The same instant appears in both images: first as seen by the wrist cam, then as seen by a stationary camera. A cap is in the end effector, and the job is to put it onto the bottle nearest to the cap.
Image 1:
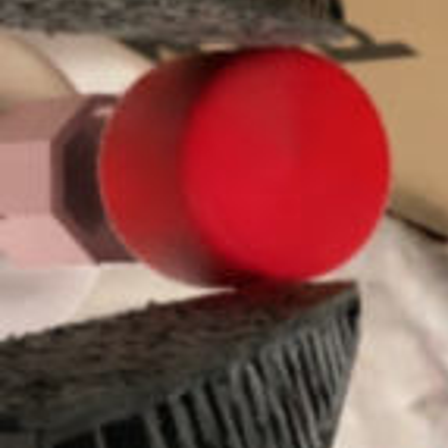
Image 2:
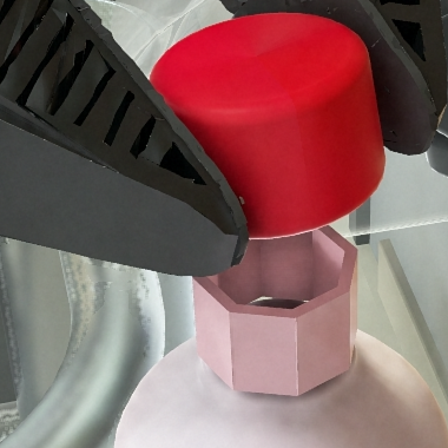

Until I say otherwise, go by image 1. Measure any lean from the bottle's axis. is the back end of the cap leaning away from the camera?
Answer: no
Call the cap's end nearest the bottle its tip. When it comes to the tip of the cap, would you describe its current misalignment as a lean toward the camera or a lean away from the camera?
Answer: Away
